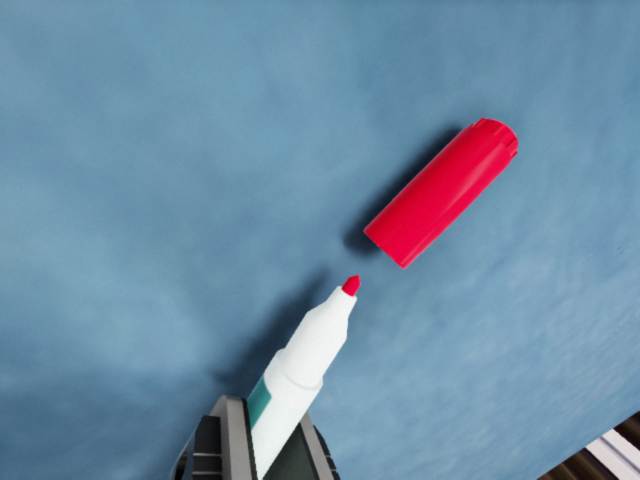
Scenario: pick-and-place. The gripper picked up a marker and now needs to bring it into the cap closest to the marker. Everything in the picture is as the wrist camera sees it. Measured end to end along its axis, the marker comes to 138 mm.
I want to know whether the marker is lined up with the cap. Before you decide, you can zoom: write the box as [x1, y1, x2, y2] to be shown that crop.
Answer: [280, 190, 450, 360]
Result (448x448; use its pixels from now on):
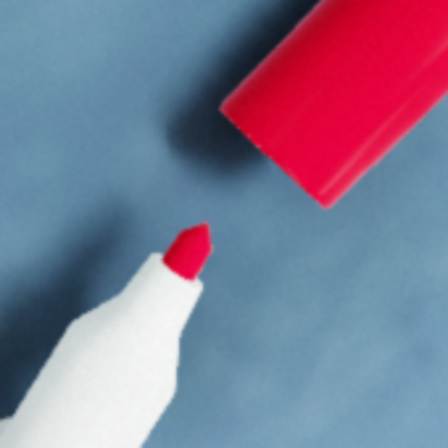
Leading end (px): (208, 221)
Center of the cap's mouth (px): (271, 158)
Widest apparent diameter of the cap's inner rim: 126 px
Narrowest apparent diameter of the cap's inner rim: 1 px
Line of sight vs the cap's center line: 90°
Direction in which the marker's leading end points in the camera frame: [0.52, -0.85, -0.09]
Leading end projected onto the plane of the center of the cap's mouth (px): (271, 158)

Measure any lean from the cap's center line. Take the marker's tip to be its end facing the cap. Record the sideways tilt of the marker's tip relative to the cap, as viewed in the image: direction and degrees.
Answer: Left, 12°

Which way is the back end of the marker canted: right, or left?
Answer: It's canted right.
